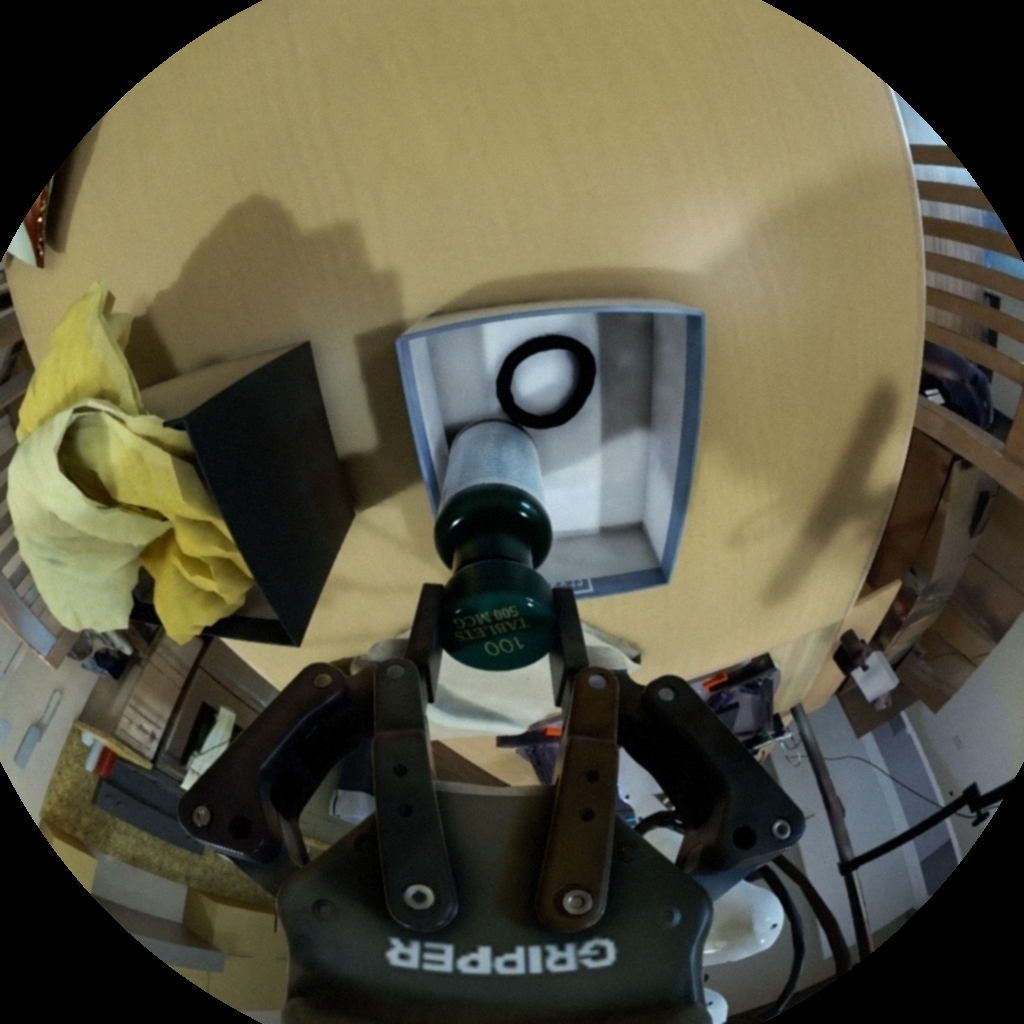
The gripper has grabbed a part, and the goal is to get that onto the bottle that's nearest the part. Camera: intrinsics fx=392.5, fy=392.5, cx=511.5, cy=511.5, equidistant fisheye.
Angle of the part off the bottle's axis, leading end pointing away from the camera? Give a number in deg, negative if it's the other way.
3.6

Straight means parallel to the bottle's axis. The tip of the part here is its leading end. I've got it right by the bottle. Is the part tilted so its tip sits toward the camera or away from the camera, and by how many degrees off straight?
Tip away from the camera, 3.6°

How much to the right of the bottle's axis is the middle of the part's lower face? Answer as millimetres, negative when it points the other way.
1.7

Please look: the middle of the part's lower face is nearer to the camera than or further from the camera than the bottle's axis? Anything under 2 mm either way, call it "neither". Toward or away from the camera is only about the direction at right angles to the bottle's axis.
neither

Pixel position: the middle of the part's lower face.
x=497, y=601

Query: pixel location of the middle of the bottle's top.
x=492, y=585

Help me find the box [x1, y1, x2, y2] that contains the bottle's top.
[451, 554, 534, 612]

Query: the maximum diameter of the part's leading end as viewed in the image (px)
111 px

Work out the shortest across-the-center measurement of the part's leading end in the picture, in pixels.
78 px

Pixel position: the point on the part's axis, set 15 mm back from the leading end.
x=497, y=633

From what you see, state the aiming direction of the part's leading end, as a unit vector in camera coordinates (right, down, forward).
[-0.03, -0.53, 0.85]

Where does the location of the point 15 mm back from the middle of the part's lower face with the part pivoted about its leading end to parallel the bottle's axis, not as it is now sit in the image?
x=497, y=635

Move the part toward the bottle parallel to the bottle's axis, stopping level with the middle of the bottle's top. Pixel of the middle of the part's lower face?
x=497, y=585
